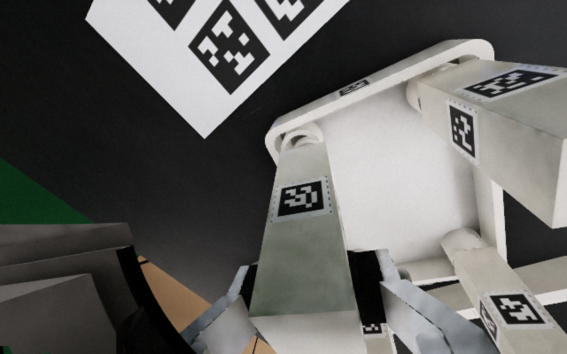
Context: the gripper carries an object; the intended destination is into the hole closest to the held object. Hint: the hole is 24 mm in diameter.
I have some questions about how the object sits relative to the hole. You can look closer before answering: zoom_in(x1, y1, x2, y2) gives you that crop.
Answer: zoom_in(230, 110, 350, 230)
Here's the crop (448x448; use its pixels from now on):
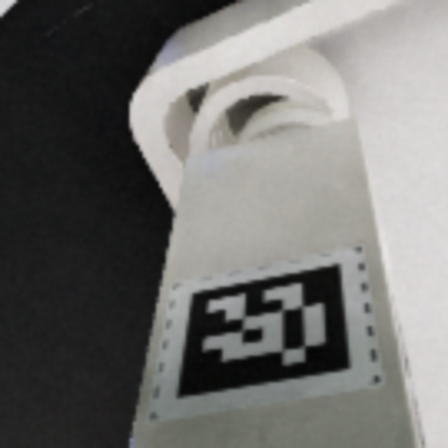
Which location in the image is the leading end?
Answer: (289, 143)
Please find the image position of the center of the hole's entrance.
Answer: (266, 149)
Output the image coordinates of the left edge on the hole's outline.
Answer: (209, 139)
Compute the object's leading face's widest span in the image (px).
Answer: 99 px
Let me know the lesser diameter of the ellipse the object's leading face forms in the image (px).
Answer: 88 px
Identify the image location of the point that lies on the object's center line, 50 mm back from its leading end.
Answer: (292, 290)
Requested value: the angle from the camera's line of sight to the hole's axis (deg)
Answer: 24°
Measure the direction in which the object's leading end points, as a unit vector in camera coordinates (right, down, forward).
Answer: [0.08, -0.56, 0.82]
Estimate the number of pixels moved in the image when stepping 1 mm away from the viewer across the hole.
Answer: 4.4
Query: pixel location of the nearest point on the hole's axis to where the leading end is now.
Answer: (266, 152)
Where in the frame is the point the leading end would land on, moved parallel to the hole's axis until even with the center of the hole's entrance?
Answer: (289, 140)
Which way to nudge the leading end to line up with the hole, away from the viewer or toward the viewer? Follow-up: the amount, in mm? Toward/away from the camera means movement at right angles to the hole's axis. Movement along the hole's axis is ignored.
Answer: away, 2.9 mm
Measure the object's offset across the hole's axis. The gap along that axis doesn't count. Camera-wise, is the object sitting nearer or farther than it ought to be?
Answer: nearer
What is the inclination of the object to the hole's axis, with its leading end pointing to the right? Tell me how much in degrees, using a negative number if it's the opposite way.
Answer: -5
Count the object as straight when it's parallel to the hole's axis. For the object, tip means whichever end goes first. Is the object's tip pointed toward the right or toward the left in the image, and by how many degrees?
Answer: Toward the left, 5°
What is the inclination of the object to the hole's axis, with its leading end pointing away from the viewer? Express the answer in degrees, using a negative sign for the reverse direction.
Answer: -3
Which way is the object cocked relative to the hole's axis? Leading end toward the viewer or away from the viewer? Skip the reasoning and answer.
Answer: toward
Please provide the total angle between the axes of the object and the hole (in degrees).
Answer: 6°
